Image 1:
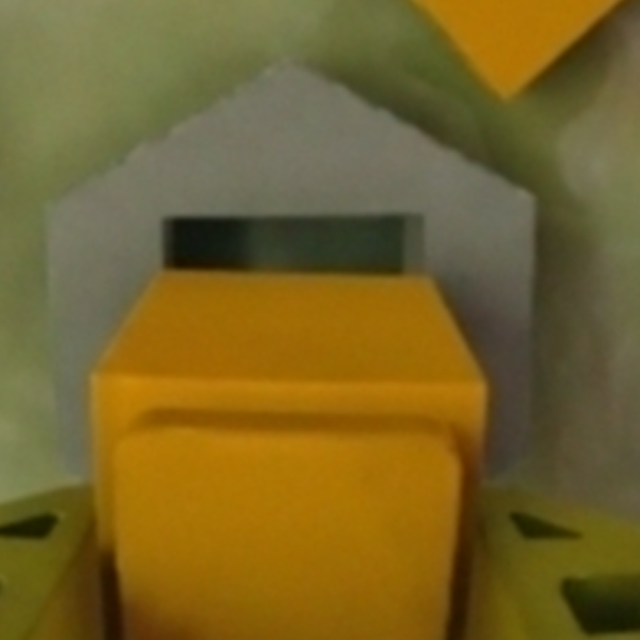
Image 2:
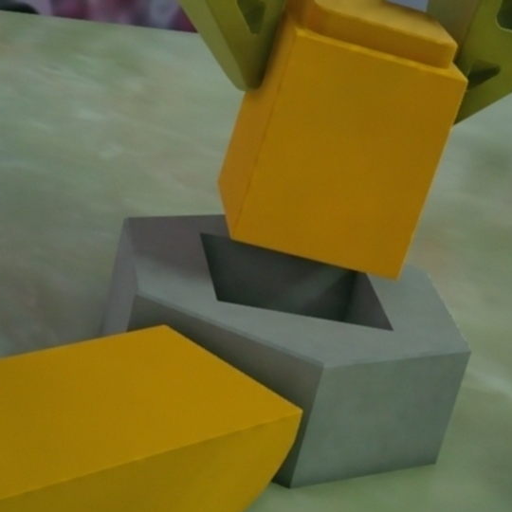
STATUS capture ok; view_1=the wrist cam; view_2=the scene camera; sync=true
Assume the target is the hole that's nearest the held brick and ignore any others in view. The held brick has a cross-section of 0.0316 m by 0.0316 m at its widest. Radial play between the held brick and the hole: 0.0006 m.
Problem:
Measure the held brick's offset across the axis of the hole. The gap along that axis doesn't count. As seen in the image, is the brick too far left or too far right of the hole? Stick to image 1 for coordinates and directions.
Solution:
Too far left
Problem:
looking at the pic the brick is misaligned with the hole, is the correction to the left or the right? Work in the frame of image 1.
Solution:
to the right
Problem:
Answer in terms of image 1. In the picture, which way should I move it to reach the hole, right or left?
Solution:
right
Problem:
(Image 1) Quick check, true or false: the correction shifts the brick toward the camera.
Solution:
True
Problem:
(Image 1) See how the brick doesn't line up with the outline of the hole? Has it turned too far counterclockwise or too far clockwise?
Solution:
clockwise
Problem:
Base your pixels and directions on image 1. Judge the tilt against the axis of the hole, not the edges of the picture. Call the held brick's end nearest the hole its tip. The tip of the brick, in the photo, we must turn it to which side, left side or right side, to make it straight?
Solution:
left
